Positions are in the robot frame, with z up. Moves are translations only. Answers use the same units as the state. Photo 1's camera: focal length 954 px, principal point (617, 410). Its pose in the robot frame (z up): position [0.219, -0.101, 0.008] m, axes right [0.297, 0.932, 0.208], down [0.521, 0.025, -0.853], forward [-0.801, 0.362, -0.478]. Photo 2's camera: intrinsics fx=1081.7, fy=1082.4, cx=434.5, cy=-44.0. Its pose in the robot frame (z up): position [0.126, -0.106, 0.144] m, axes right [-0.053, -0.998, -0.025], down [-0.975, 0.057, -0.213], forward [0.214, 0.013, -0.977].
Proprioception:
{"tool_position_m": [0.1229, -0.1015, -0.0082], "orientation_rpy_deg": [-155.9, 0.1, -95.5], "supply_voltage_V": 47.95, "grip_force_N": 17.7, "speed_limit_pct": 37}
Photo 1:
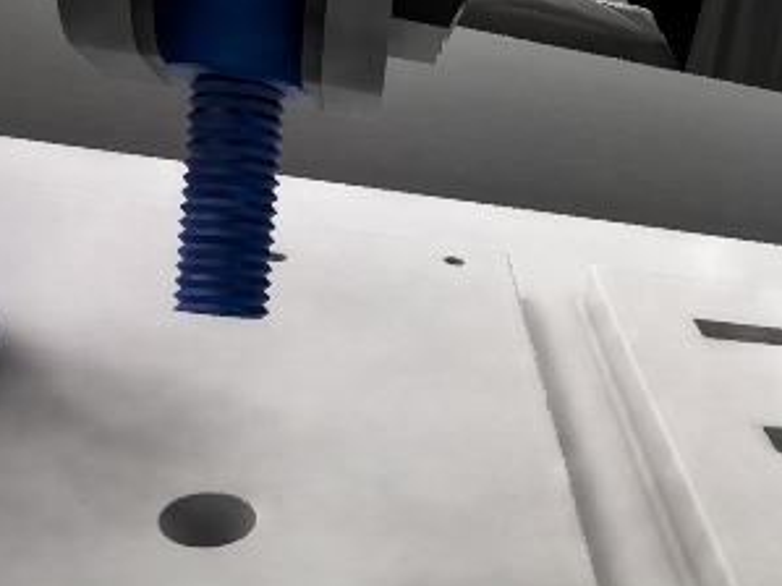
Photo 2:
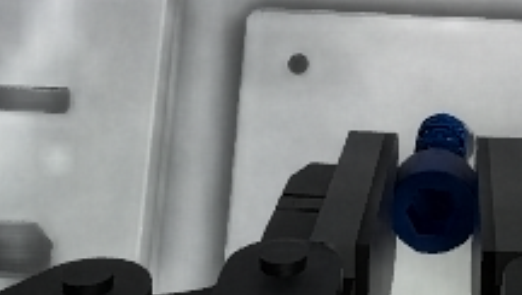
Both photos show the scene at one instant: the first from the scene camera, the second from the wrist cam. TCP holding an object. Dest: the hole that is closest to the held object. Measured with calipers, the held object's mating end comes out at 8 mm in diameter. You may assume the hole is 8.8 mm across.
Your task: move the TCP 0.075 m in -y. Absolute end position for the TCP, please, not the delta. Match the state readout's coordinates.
[0.1229, -0.1765, -0.0082]
